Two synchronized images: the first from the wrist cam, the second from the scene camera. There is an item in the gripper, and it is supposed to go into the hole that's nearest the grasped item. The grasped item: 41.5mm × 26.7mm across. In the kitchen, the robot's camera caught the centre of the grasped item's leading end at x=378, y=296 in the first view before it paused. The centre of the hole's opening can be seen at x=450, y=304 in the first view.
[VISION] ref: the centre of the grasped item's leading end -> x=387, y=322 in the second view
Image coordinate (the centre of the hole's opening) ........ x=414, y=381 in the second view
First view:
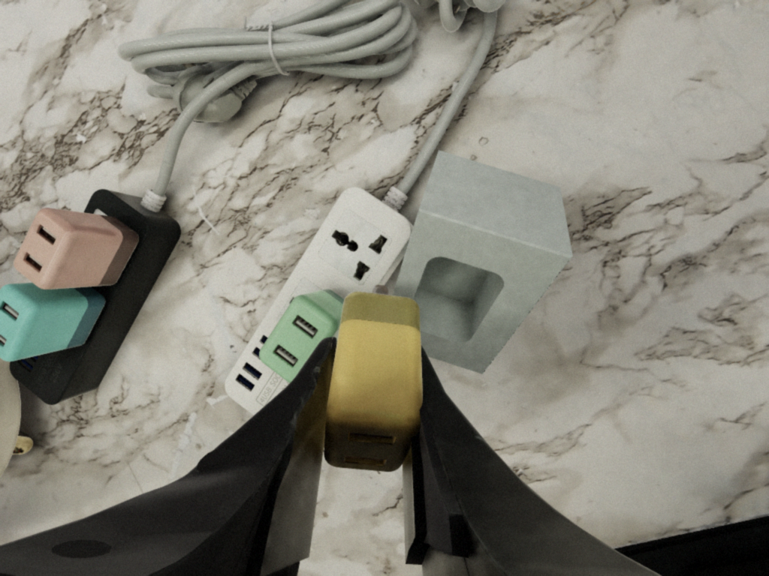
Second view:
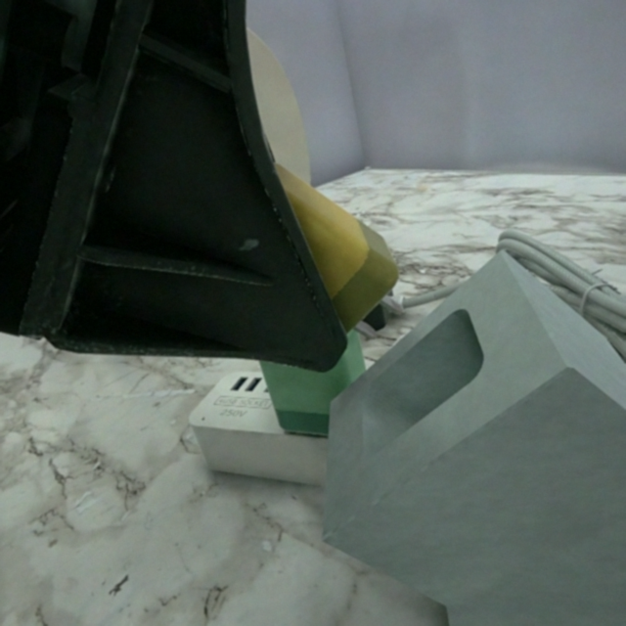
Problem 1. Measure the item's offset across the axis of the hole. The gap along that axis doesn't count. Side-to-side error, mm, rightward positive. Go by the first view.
-29.4 mm
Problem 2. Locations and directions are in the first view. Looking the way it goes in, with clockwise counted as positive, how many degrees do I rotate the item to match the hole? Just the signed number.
+3
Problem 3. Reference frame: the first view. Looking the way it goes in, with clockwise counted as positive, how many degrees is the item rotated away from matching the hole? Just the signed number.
-3
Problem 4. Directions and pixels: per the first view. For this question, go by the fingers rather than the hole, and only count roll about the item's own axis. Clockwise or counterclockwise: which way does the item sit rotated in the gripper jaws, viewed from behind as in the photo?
Clockwise
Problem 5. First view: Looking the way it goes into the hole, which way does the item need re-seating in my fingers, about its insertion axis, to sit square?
Counterclockwise
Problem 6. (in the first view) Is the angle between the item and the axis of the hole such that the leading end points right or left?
left
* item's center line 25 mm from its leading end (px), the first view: x=375, y=346
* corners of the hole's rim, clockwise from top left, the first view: x=430, y=252, x=509, y=277, x=466, y=345, x=403, y=325
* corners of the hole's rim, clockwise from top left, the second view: x=362, y=390, x=464, y=301, x=489, y=368, x=363, y=463
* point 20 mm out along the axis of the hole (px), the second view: x=360, y=344
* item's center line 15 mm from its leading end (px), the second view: x=354, y=303
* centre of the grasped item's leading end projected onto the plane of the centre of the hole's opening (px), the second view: x=398, y=330
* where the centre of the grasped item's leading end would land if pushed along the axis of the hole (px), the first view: x=381, y=288
